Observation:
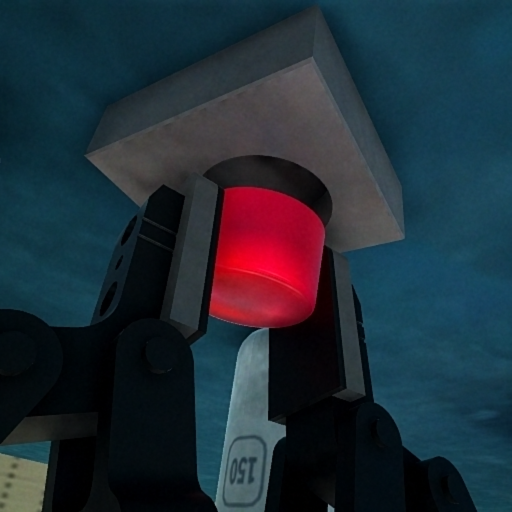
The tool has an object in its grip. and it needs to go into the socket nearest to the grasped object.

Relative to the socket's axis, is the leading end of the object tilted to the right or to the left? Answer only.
right
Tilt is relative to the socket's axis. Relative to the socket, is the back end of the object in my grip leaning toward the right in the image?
No
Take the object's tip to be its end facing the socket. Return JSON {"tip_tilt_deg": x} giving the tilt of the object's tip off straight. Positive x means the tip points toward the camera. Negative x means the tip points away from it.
{"tip_tilt_deg": 6}
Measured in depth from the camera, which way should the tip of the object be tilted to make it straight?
Away from the camera
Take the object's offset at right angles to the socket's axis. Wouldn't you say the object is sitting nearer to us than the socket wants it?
No
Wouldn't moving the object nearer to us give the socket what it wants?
Yes
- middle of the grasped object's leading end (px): [260, 228]
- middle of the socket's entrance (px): [263, 206]
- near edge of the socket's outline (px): [270, 156]
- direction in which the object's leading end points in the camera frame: [0.18, -0.86, 0.48]
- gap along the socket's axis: 5 mm
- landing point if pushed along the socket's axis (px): [262, 213]
